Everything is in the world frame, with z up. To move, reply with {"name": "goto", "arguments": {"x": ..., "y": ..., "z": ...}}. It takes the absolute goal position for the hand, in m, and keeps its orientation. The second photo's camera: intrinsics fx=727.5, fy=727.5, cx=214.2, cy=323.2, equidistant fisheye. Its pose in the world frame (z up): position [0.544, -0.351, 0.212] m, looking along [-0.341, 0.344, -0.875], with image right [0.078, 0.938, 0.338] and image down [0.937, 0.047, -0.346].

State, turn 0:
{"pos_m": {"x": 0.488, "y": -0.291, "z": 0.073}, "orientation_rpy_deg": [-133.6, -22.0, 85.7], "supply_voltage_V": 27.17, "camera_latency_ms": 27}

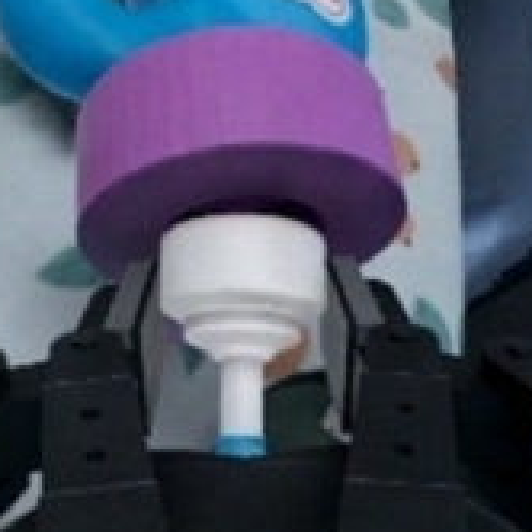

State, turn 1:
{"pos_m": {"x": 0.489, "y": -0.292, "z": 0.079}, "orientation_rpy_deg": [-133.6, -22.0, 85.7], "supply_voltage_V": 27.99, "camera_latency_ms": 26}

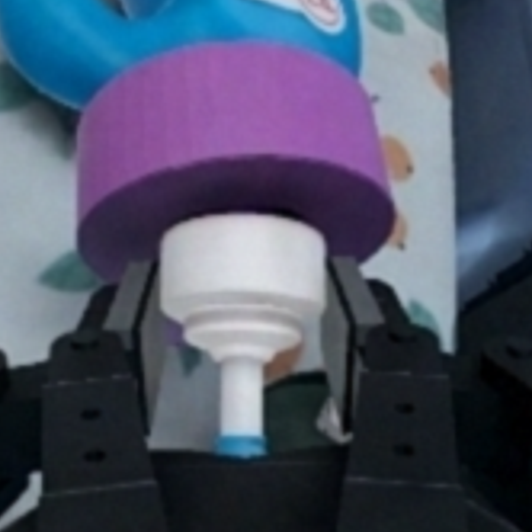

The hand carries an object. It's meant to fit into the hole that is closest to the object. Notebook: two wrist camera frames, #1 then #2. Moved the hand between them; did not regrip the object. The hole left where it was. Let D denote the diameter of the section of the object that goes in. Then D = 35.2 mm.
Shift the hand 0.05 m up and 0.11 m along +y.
{"name": "goto", "arguments": {"x": 0.489, "y": -0.182, "z": 0.129}}
